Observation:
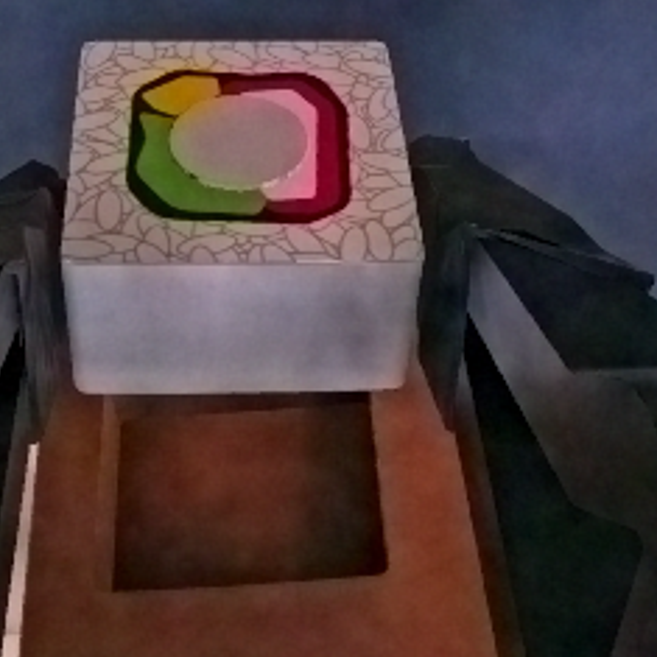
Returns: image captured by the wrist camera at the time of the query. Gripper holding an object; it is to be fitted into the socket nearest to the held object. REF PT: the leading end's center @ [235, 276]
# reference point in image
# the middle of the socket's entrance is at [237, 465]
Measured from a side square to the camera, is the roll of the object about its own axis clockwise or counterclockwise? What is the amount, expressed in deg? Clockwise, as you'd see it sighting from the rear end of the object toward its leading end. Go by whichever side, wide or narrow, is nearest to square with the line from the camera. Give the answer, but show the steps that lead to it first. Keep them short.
Across its leading end, its midline runs from [82, 276] to [388, 273]
Square to the camera, that would run from [83, 271] to [388, 278]
So it's rolled about 2° counterclockwise
=> 2 degrees counterclockwise
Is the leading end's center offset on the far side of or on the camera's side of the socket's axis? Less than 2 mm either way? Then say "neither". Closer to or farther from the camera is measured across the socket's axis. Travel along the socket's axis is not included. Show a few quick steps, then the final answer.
Leading end at [235, 276], socket at [237, 465]
Gap along the axis ≈ 33.6 mm
Pushed straight in, it lands at [261, 438]
Its miss has a component of 22.1 px away from the camera
Scale that way ≈ 5.8 px/mm
Offset = 22.1 / 5.8 = 3.8 mm
=> far side
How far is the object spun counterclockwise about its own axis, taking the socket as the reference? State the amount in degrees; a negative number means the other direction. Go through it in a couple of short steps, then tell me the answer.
Across its leading end, its midline runs from [82, 276] to [388, 273]
Matched to the socket, that would run from [82, 274] to [388, 275]
So it's rolled about 1° counterclockwise
=> +1
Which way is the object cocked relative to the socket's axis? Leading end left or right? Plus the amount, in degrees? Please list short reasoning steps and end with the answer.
Leading end at [235, 276]
20 mm back along its center line: [238, 152]
If it were straight, that would be at [217, 154]
The difference has a component of 20.8 px right
At about 8.98 px/mm, that's 20.8 / 8.98 = 2.3 mm
Its rear end leans asin(2.3 / 20) = 7° that way, so its leading end points left
=> 7 degrees left
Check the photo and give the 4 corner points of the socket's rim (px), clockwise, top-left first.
[106, 366], [366, 347], [390, 574], [92, 592]
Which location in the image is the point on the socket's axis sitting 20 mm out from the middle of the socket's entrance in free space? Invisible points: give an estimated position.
[221, 374]
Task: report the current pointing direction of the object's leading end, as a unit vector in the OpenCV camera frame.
[-0.04, 0.81, 0.59]
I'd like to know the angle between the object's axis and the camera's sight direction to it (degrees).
44
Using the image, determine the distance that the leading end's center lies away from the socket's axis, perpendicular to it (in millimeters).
5.4
